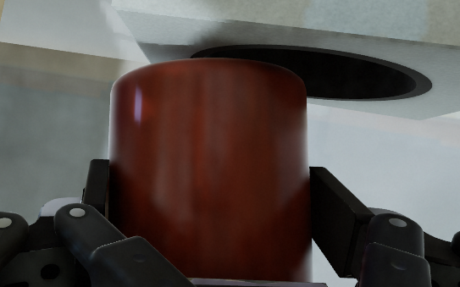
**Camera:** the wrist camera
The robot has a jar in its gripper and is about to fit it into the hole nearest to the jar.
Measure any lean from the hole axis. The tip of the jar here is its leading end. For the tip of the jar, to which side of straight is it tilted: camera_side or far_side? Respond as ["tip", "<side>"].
["tip", "far_side"]
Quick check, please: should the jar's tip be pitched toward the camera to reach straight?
Yes
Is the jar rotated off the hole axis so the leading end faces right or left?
Left
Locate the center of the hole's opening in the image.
(298, 77)
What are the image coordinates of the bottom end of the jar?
(204, 84)
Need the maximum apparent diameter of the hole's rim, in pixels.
216 px
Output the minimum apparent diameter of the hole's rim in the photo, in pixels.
45 px
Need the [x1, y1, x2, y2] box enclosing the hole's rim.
[200, 48, 416, 99]
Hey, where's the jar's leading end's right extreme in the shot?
(299, 81)
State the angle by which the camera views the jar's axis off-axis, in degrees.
75°
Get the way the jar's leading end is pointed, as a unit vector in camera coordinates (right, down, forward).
[0.04, -0.98, 0.17]
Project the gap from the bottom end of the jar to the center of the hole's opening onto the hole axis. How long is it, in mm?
8.1 mm
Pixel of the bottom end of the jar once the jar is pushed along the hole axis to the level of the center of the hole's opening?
(208, 63)
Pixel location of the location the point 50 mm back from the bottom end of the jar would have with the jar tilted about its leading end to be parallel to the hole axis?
(180, 212)
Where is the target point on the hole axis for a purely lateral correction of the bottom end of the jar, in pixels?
(295, 98)
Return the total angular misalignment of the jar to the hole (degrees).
11°
